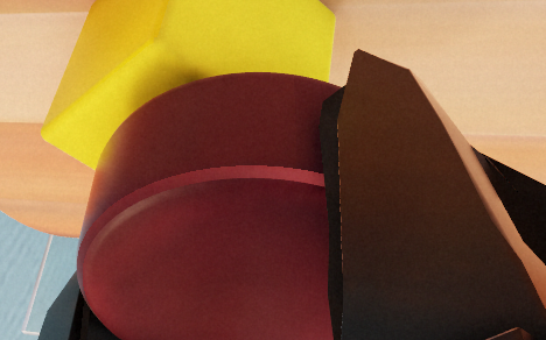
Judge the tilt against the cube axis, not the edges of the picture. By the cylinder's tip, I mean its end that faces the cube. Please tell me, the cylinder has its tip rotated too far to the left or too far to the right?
Too far to the left.
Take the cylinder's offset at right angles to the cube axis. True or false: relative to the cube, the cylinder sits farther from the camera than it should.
False
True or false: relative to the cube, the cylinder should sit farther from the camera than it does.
True
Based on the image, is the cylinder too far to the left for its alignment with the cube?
No
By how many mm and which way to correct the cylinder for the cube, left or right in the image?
12.4 mm left
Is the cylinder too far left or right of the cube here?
right
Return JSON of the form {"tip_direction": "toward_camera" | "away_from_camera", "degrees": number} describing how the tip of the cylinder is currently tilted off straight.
{"tip_direction": "away_from_camera", "degrees": 10}
